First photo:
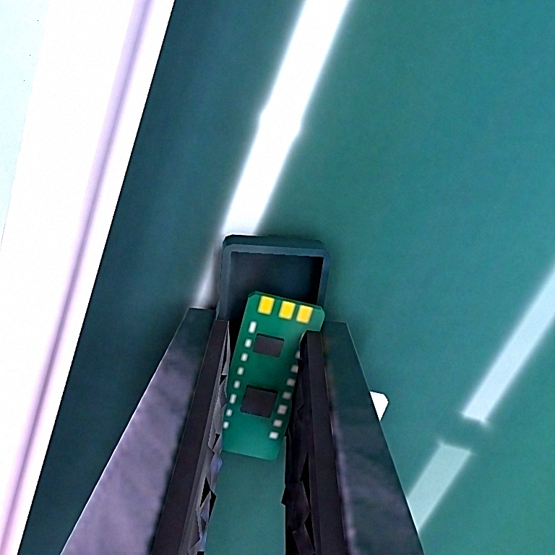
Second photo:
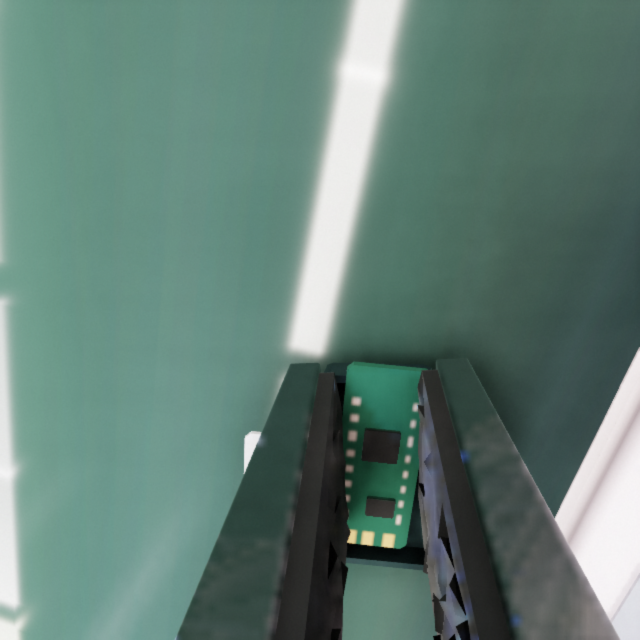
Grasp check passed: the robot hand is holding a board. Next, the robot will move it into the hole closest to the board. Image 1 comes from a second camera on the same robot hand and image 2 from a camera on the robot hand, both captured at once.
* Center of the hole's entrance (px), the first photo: [266, 349]
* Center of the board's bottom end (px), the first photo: [263, 379]
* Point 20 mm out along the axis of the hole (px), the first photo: [283, 443]
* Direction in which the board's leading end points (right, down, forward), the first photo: [0.02, -0.42, 0.91]
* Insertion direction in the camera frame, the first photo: [-0.12, -0.42, 0.90]
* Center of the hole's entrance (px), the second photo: [379, 478]
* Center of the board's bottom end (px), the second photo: [378, 457]
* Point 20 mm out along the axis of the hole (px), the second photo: [359, 593]
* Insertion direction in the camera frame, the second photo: [0.21, -0.37, 0.90]
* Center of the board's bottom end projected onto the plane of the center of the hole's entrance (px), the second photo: [379, 452]
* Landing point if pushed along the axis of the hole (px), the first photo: [263, 374]
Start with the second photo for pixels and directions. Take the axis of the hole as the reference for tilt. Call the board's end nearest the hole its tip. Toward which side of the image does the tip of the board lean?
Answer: Left
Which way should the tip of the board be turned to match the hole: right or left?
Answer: Right
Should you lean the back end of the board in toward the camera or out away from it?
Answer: away
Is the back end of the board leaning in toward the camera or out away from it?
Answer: toward
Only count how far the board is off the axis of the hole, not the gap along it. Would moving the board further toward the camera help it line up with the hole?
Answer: No
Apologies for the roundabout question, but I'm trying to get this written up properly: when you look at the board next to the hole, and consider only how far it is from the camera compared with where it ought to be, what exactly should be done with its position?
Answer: Move it farther from the camera
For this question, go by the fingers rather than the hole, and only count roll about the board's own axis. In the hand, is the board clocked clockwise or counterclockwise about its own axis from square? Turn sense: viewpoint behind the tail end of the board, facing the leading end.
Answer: Clockwise
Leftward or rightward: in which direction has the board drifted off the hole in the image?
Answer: Leftward
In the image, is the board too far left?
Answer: Yes
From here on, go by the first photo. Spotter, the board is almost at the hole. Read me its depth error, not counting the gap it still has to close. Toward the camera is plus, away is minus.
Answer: -4.4 mm
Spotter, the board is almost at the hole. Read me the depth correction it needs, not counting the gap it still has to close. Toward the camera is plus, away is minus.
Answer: +4.4 mm
